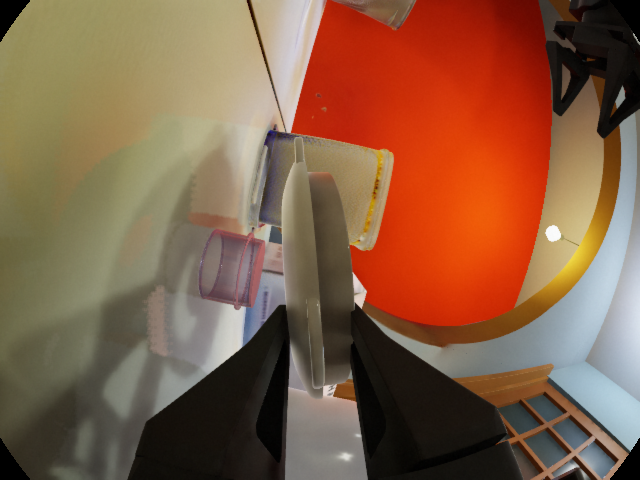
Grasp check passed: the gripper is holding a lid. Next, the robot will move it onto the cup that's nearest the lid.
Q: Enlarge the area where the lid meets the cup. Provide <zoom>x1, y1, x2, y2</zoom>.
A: <zoom>150, 160, 400, 410</zoom>
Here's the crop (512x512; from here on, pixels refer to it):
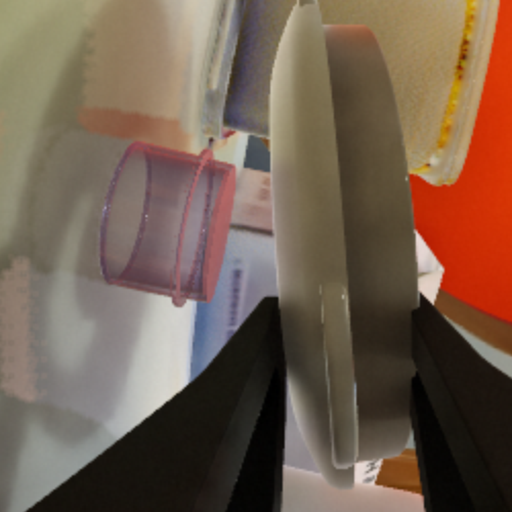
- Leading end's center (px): (283, 247)
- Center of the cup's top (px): (222, 234)
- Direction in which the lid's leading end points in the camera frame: [-0.99, 0.06, -0.09]
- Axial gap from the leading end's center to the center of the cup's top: 18.0 mm
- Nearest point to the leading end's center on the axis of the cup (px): (284, 246)
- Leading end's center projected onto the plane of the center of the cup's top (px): (223, 235)
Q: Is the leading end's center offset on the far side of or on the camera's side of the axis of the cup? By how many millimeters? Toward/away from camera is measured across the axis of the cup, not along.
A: Unclear from this view: probably between 9.0 mm to the camera's side and 16.0 mm to the far side. I'd look again from closer, or from another side.
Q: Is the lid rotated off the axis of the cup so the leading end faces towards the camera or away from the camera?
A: Away
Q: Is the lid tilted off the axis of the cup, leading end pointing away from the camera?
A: Yes
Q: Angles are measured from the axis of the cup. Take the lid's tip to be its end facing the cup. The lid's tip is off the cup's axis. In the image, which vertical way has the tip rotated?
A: Down
